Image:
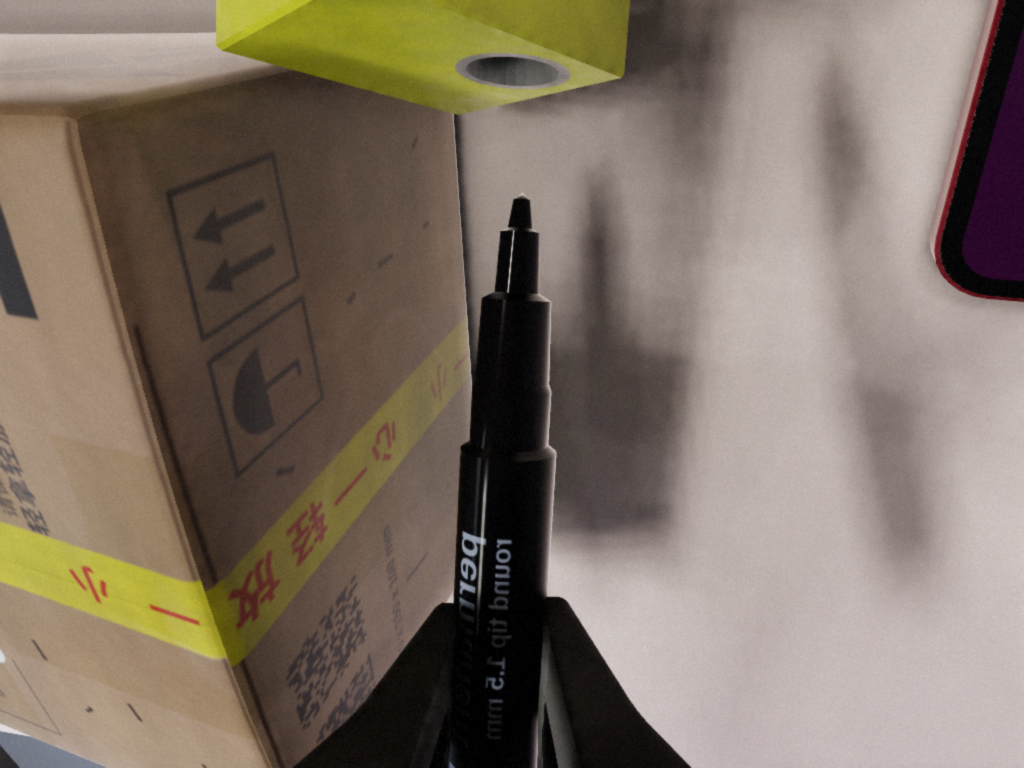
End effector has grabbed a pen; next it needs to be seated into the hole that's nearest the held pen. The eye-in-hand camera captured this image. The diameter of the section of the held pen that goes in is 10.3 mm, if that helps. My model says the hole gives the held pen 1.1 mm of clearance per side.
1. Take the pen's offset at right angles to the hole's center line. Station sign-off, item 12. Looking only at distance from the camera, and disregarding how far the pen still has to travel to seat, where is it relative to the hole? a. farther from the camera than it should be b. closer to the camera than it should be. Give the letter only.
a

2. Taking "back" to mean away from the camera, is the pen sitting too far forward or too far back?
too far back

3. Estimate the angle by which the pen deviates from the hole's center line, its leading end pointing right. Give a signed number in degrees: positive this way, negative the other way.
-1

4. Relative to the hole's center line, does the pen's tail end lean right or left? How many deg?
Right, 1 deg

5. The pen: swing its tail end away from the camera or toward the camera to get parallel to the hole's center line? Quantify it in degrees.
0 deg

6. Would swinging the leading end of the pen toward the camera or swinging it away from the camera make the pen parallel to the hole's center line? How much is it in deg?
0 deg

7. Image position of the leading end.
(522, 192)

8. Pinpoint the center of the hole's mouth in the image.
(512, 72)

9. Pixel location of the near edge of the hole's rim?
(513, 57)

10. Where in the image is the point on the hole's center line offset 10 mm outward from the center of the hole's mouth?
(508, 149)

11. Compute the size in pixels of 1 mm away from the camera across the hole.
2.3

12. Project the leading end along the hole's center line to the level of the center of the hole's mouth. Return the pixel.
(529, 80)
